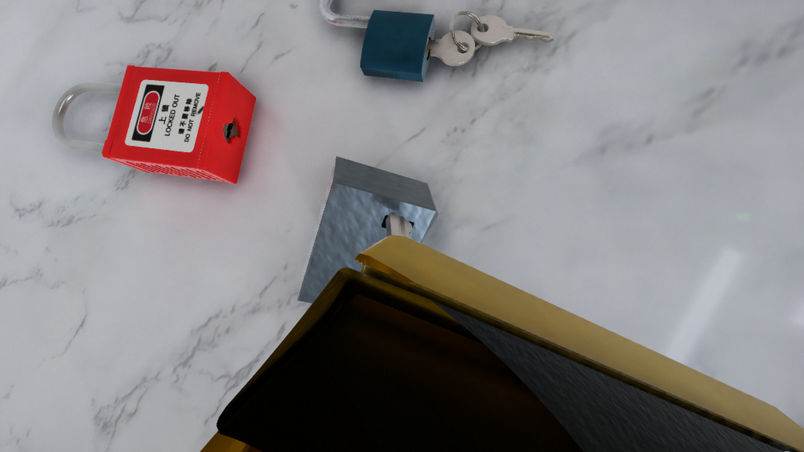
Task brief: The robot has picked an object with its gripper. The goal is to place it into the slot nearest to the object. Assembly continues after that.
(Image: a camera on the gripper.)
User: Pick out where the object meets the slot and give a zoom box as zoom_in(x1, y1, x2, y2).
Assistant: zoom_in(350, 140, 450, 240)
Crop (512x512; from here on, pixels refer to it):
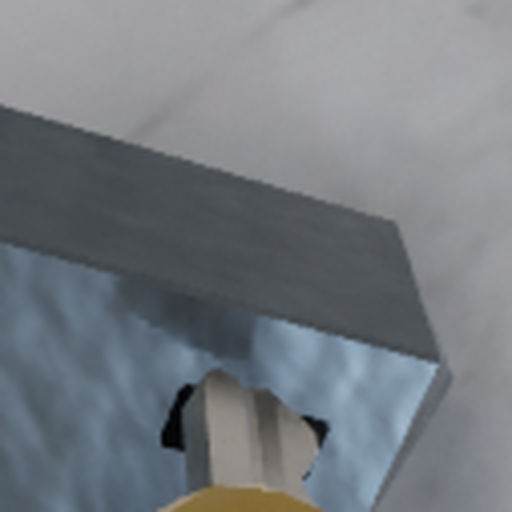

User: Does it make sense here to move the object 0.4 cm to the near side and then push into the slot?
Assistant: Not yet. That move goes the wrong way. Twist the object 7° counterclockwise, as seen from its tail end. Move the object 0.4 cm to the far side. Then slide it straight in.
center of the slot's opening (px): [244, 433]
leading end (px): [238, 390]
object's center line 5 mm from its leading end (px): [246, 452]
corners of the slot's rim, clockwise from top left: [181, 382], [332, 422], [304, 483], [156, 445]
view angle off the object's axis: 32°
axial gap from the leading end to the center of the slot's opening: 0.2 cm
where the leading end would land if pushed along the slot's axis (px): [235, 367]
